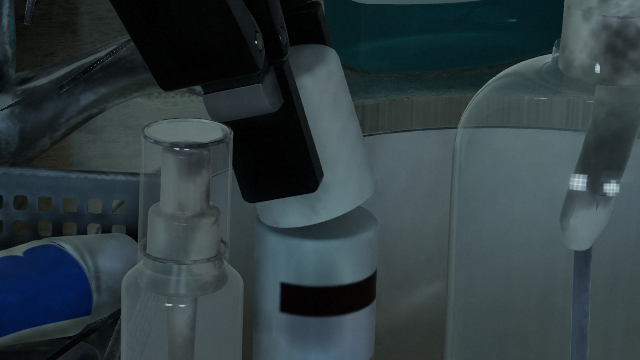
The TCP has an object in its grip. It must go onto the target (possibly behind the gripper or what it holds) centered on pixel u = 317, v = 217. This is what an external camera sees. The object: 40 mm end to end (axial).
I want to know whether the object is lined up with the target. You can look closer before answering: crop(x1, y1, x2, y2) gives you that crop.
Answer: crop(210, 60, 450, 300)
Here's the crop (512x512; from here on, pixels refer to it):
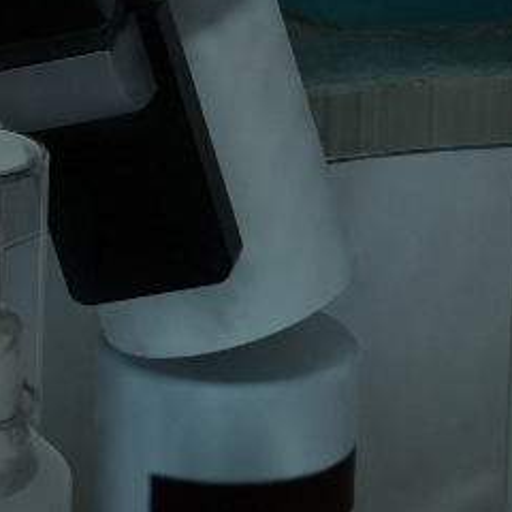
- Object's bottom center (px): (231, 296)
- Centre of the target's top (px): (229, 335)
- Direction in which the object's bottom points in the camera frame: [0.28, 0.89, 0.36]
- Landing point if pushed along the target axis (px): (230, 335)
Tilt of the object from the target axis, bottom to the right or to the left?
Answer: Right
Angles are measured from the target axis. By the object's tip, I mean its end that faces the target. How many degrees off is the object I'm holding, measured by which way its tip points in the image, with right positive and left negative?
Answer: 18.0°
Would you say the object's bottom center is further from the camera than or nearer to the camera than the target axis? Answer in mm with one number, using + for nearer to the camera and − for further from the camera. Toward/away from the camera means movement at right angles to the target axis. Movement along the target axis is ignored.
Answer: 0.0
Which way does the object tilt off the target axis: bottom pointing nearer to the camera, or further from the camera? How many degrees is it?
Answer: 3.3° further
